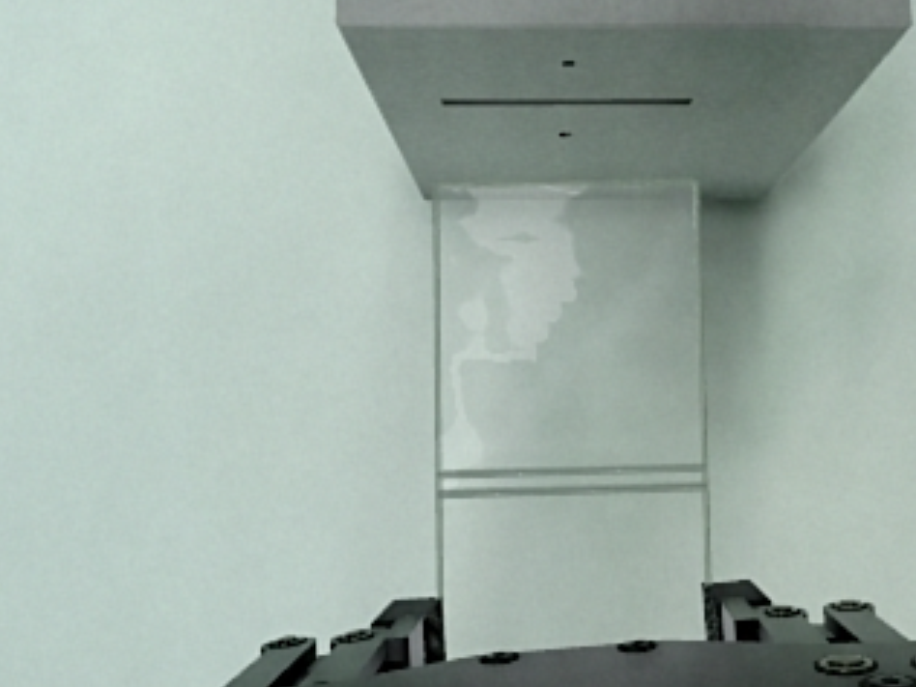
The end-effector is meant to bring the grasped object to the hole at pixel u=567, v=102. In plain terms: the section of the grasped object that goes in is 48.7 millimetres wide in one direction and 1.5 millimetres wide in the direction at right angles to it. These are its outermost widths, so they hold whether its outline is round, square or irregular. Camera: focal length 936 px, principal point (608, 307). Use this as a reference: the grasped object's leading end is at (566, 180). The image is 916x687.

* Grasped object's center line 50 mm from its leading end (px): (572, 455)
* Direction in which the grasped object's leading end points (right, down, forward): [-0.02, -1.00, 0.07]
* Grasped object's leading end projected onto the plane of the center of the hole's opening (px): (564, 74)
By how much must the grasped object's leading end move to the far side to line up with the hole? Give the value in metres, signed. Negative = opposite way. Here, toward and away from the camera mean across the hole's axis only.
0.014
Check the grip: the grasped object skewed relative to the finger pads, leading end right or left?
Right
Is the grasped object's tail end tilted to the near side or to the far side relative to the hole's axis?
Far side
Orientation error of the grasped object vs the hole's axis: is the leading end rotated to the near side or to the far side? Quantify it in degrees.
Near side, 5°
